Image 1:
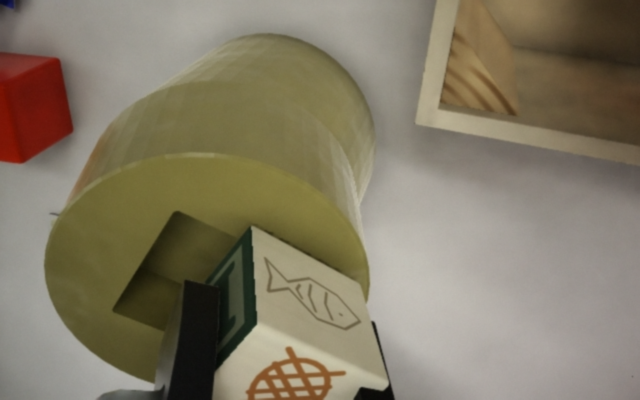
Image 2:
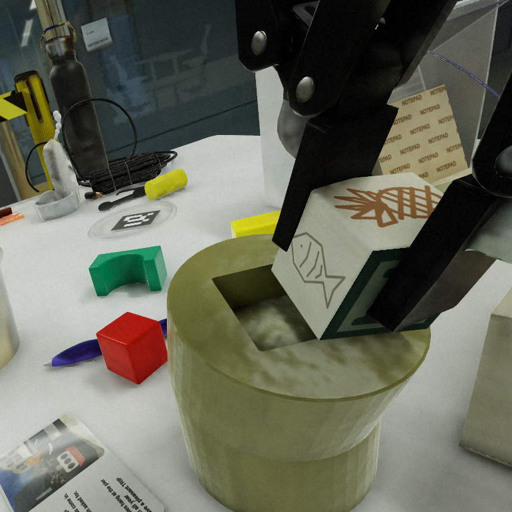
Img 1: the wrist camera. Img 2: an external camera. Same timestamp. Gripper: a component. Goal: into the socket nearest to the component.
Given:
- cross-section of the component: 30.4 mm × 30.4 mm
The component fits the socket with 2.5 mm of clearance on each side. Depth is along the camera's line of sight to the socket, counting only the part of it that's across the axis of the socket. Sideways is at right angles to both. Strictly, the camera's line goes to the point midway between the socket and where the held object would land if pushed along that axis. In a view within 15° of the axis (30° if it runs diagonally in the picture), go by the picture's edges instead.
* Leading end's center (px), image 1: [268, 299]
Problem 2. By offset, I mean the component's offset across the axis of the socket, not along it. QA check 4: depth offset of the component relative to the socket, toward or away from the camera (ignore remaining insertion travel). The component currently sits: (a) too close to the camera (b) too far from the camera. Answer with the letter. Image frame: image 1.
a
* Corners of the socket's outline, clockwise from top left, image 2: [210, 278], [305, 255], [375, 324], [260, 352]
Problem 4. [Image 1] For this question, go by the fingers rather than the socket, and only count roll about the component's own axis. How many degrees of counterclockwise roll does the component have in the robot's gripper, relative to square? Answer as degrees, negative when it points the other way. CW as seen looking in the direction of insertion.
-15
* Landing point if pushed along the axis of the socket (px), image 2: [335, 312]
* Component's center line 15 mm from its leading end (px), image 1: [272, 347]
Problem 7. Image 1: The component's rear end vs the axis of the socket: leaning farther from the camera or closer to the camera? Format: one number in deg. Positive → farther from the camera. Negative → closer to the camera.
-4
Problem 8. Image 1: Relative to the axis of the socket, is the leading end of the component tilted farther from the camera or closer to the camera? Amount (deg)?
4° farther
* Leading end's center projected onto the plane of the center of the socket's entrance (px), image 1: [269, 280]
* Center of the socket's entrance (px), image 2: [285, 299]
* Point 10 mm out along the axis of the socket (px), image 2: [291, 275]
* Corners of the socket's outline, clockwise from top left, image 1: [174, 209], [313, 272], [240, 360], [110, 311]
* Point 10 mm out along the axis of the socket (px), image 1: [206, 323]
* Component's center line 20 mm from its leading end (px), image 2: [373, 242]
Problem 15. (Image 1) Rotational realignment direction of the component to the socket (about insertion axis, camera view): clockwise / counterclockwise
counterclockwise
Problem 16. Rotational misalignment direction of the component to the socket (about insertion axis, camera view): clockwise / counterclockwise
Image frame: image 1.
clockwise
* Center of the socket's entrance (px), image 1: [210, 292]
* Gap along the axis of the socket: 6.5 mm
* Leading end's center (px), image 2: [341, 297]
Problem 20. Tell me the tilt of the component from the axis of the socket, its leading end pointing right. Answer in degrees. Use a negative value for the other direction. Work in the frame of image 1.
-4
